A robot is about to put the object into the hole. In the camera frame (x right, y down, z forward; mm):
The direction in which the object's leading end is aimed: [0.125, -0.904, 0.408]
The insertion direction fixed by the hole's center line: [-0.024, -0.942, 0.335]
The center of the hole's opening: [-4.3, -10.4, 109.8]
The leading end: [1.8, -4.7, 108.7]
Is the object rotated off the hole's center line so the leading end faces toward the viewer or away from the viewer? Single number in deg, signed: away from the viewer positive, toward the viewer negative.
5

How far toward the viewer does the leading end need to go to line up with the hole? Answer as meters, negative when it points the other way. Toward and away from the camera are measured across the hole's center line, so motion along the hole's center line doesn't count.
0.001

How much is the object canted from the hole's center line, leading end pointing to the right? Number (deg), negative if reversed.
9

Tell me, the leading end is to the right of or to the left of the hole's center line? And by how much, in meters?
0.006 m right
